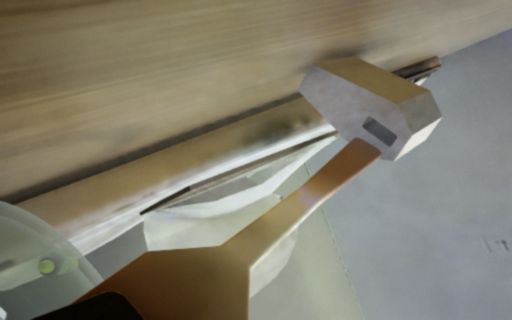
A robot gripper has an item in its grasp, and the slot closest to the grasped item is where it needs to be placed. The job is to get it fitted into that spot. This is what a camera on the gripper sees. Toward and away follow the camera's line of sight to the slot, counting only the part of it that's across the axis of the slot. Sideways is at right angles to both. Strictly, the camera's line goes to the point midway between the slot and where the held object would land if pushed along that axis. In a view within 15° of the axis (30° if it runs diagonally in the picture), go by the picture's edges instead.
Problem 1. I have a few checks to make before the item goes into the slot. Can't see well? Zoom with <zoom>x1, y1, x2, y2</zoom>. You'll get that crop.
<zoom>310, 70, 430, 190</zoom>
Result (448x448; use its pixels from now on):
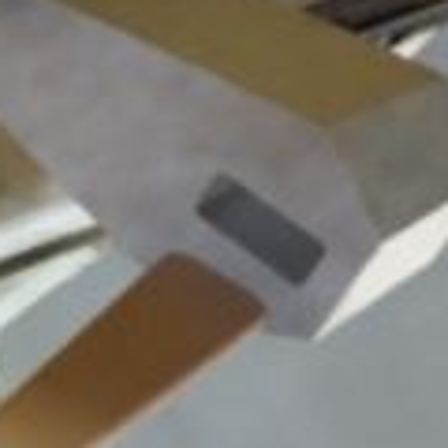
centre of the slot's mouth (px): (259, 229)
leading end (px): (219, 286)
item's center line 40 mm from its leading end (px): (86, 397)
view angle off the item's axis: 20 deg
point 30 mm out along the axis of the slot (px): (151, 284)
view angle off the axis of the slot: 22 deg
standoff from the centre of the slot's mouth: 1.84 cm
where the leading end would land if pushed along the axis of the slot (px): (280, 252)
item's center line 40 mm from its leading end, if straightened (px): (47, 381)
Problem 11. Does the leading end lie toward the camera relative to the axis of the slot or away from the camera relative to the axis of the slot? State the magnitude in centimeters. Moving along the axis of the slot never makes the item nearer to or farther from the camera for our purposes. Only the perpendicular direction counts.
toward, 0.09 cm
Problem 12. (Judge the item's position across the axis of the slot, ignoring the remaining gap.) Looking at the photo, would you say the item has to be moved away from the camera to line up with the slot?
Yes
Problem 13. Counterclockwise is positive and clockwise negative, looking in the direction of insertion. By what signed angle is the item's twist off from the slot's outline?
+4°
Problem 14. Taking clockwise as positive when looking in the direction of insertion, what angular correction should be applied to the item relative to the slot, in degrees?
4°
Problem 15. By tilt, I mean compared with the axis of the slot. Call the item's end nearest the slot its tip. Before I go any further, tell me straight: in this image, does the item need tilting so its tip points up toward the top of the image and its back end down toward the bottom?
No
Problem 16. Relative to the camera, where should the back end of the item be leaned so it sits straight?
Away from the camera
